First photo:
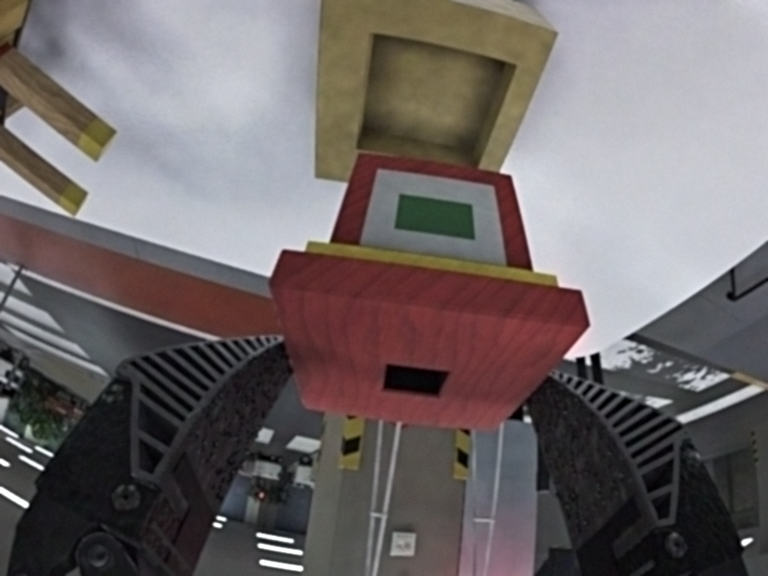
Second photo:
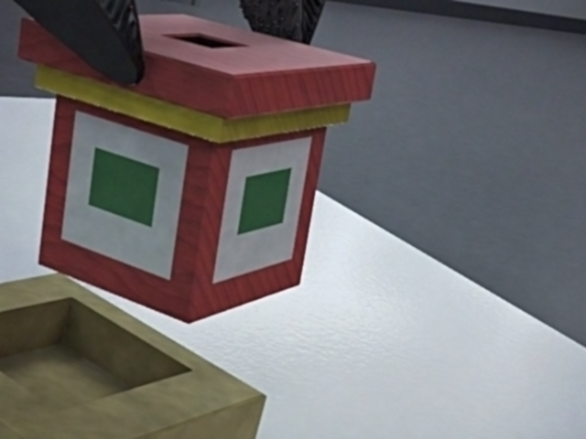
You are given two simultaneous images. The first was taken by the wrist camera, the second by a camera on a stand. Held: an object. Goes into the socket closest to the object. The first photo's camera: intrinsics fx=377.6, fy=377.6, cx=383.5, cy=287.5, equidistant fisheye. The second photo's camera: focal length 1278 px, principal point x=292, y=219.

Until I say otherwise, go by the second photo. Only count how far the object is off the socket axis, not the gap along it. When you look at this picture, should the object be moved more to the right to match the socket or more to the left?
left

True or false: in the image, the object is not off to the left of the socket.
True

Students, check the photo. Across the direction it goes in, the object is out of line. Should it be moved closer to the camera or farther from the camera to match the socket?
Farther

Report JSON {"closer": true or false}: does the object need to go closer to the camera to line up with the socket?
{"closer": false}

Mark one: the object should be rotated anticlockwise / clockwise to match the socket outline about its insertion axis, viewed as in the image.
clockwise

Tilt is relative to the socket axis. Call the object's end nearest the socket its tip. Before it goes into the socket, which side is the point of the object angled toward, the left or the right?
It's angled toward the right.

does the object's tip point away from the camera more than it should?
no

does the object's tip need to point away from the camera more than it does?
yes
